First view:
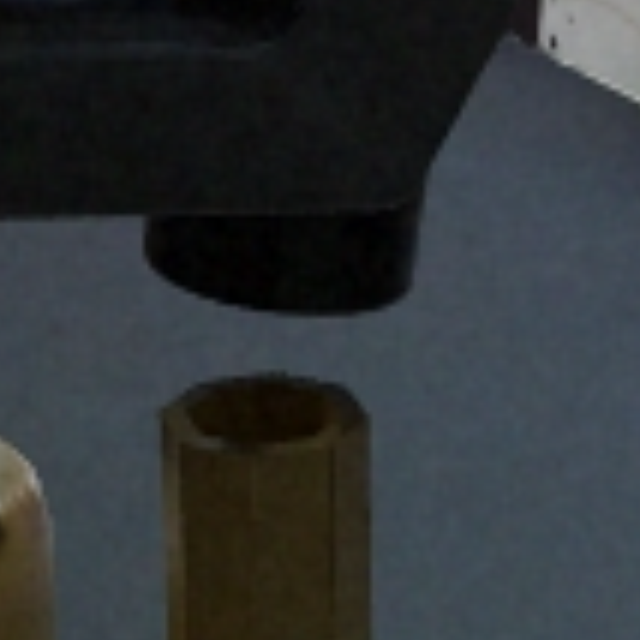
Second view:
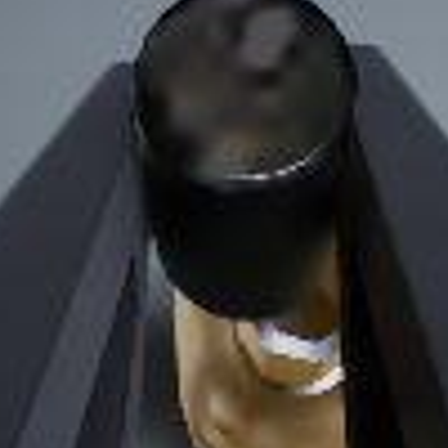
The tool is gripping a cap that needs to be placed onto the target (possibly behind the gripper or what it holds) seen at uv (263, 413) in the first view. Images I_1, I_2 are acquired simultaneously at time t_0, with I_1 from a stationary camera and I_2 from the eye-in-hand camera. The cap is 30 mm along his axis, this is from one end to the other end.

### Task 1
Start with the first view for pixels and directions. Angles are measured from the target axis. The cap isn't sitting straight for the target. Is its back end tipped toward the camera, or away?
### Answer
Away
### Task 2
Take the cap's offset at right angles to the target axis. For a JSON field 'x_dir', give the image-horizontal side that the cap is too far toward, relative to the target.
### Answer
right
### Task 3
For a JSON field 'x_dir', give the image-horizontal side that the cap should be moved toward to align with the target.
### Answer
left
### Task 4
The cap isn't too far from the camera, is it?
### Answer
Yes, it is.
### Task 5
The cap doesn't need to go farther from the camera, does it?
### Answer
No, it doesn't.
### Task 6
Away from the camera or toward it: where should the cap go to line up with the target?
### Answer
Toward it
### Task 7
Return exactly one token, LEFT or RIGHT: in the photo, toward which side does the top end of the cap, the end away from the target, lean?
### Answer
RIGHT
